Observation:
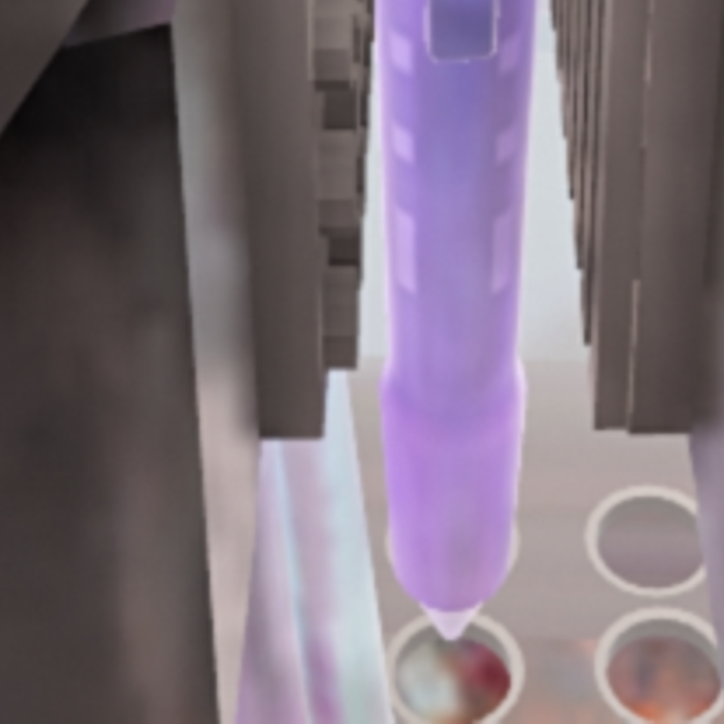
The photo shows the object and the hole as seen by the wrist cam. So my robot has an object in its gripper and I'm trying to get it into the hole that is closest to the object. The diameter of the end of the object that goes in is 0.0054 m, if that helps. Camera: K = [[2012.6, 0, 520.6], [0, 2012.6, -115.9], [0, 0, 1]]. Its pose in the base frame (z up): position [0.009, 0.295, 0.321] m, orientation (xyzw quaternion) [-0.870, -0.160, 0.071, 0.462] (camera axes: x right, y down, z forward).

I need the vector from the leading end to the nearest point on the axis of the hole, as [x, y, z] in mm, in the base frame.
[-0.9, 3.0, 0.0]
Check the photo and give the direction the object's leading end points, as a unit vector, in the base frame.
[-0.07, 0.18, -0.98]
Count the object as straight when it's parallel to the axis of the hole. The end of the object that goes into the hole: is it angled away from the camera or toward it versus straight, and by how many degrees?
Away from the camera, 11°
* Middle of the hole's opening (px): x=453, y=670
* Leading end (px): x=450, y=634
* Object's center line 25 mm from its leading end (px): x=452, y=504
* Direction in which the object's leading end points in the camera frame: [-0.03, 0.70, 0.71]
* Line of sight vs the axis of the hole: 34 degrees
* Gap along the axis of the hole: 10.2 mm
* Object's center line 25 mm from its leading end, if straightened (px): x=452, y=454
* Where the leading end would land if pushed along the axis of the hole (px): x=450, y=699
